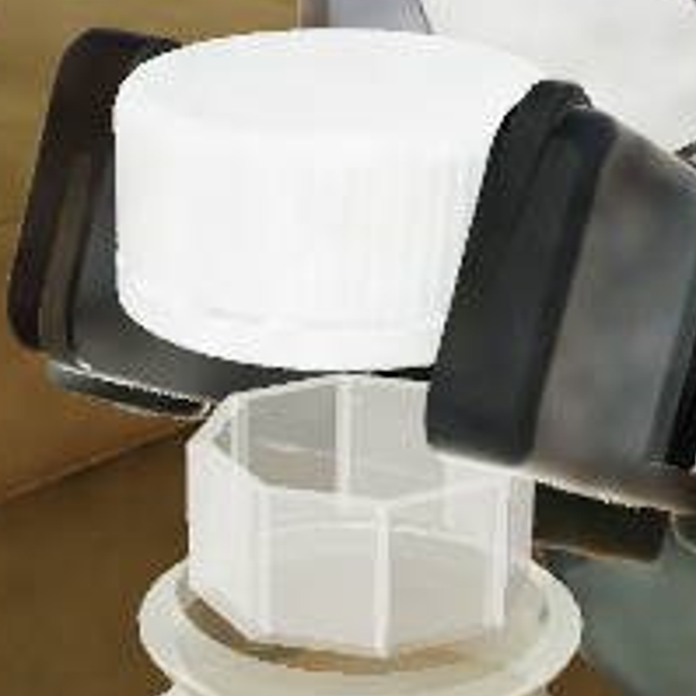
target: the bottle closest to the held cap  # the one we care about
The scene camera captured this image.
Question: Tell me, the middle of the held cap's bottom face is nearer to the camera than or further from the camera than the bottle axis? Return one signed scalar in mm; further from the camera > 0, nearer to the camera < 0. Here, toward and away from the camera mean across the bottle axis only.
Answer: -1.2
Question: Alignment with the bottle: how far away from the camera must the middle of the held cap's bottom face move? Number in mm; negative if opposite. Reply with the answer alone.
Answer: 1.2
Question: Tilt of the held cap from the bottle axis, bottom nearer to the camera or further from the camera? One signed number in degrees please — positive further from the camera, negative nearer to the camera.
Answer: 1
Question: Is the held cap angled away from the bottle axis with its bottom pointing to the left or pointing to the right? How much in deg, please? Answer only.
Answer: 0 deg
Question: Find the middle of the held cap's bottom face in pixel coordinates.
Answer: (341, 289)
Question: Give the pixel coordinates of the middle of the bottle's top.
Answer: (363, 436)
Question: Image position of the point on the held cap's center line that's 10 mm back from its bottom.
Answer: (342, 140)
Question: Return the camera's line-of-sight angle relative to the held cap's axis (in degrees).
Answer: 70 deg
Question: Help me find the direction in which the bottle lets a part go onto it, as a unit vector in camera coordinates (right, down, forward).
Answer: [-0.01, 0.94, 0.35]
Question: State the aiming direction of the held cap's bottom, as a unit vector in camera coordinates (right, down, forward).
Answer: [-0.01, 0.93, 0.36]
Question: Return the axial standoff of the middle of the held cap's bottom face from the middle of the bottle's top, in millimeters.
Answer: 10.8 mm
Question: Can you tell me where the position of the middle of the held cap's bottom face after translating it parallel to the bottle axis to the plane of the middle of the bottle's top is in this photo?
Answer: (339, 443)
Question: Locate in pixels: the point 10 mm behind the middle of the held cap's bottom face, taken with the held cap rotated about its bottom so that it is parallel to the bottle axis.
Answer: (343, 140)
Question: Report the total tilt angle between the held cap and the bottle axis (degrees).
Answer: 1 deg
